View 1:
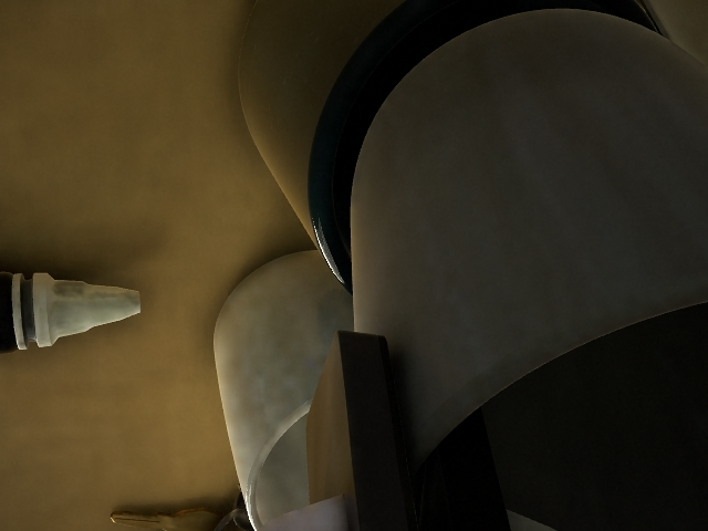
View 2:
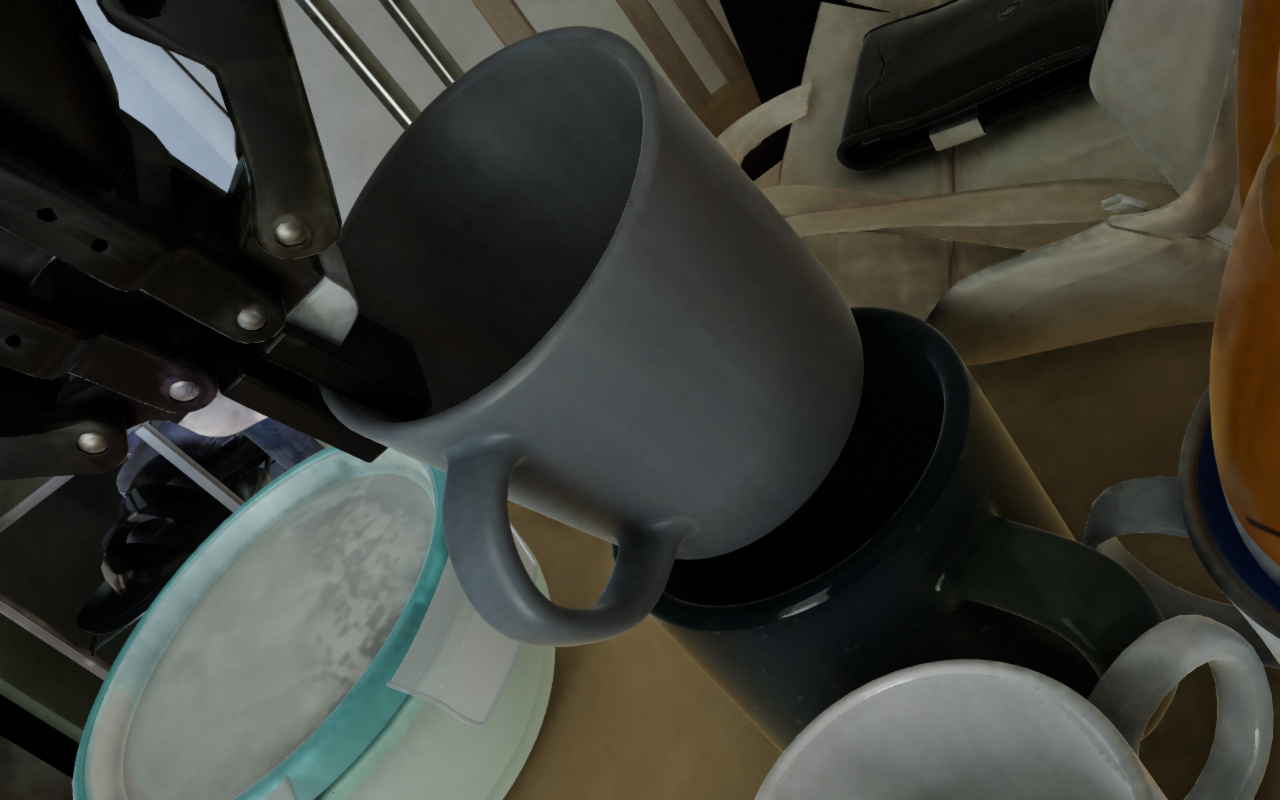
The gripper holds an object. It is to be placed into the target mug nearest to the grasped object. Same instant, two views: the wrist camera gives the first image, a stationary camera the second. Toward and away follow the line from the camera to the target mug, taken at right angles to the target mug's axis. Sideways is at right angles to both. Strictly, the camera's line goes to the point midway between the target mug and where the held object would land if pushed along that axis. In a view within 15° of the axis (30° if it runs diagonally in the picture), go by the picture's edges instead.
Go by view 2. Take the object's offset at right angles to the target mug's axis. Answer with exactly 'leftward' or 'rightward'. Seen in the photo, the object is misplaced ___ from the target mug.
leftward
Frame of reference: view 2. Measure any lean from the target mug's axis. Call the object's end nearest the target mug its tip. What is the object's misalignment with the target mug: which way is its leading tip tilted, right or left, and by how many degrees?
Right, 10 degrees
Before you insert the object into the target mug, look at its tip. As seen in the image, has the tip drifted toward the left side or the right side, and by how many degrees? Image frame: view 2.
The right side, 10 degrees
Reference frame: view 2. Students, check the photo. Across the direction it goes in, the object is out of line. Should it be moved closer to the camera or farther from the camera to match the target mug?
Closer
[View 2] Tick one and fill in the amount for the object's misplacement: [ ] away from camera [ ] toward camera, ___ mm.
Away from camera, 5.4 mm
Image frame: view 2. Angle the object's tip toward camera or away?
toward
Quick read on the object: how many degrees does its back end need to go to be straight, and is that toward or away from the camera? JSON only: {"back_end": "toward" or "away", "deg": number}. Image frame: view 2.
{"back_end": "away", "deg": 12}
